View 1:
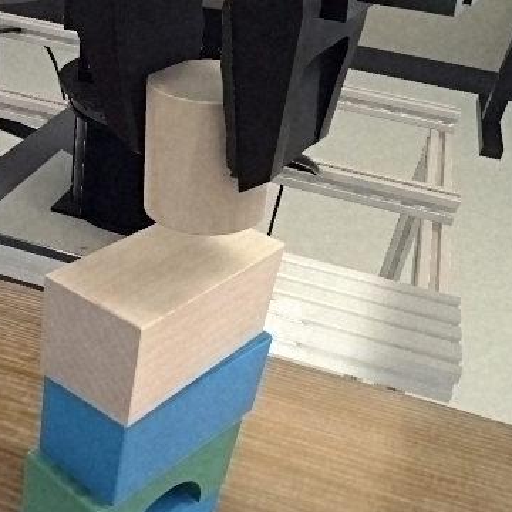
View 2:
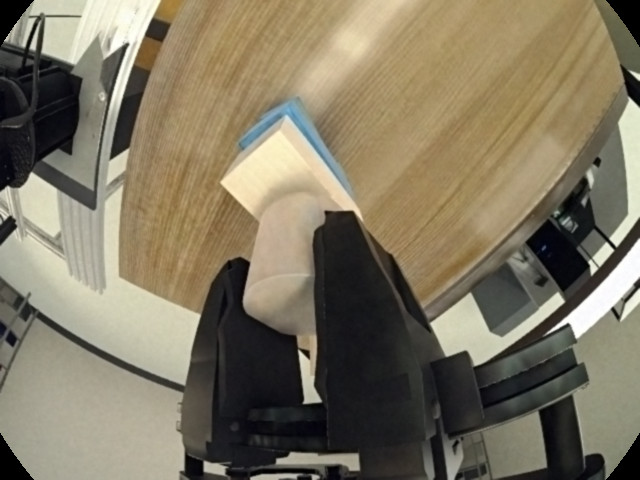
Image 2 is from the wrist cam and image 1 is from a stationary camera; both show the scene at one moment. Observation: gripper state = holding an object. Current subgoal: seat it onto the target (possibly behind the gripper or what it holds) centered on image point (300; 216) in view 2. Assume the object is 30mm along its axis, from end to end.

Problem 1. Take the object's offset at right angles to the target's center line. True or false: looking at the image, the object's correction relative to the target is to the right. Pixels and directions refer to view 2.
False
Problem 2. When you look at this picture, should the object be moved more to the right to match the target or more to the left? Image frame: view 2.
left
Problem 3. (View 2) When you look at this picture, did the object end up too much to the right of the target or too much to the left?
right
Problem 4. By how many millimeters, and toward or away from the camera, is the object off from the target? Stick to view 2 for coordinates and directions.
5.0 mm toward the camera.
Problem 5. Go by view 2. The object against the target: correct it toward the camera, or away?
away
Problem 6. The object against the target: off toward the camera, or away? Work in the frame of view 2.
toward the camera
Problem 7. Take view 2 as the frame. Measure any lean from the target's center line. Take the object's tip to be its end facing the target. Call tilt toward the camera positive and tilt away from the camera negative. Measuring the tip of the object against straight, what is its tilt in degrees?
+5°
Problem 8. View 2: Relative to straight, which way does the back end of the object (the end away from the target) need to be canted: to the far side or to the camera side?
Camera side
